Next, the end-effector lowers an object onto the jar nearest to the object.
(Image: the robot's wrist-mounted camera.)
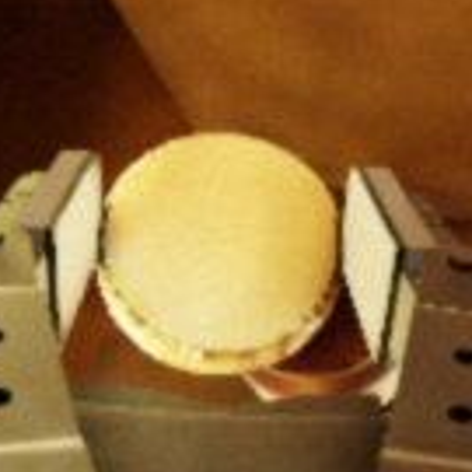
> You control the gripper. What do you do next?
Swing the object's rear end 13° left and 5° farther from the camera, pivoting on its bottom. Move the object 16.5 mm right and 7.1 mm closer to the camera. Then guide it straight on.

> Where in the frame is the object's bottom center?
(219, 256)

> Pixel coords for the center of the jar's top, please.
(308, 270)

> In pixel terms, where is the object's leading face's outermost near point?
(260, 369)

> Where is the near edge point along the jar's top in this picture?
(348, 359)

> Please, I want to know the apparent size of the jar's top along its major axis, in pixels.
197 px

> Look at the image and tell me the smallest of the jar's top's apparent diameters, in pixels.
179 px

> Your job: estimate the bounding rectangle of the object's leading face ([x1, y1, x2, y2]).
[97, 151, 339, 374]

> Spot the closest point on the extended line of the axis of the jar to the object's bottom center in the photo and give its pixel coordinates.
(305, 256)

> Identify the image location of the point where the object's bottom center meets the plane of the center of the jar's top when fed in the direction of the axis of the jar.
(227, 270)
